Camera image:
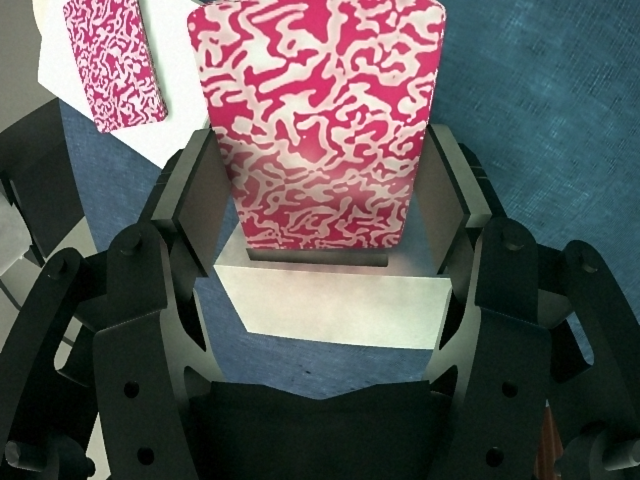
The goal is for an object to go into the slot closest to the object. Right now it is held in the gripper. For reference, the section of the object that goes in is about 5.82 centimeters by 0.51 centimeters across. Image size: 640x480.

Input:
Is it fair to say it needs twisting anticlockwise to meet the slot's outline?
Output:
No

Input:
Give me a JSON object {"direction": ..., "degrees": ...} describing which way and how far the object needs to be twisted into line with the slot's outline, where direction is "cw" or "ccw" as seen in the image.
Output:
{"direction": "cw", "degrees": 10}

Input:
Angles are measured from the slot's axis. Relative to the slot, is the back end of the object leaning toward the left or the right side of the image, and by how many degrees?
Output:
Toward the right side, 5 degrees

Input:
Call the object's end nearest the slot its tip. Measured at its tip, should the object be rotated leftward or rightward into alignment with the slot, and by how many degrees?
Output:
Rightward, 5°

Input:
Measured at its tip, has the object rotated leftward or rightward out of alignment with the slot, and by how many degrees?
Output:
Leftward, 5°

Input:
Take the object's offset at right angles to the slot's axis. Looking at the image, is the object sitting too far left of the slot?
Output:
No

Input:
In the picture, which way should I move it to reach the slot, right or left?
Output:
left

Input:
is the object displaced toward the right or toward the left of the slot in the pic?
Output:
toward the right

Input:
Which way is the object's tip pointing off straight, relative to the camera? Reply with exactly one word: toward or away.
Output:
away

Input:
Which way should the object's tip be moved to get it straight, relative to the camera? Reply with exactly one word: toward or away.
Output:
toward
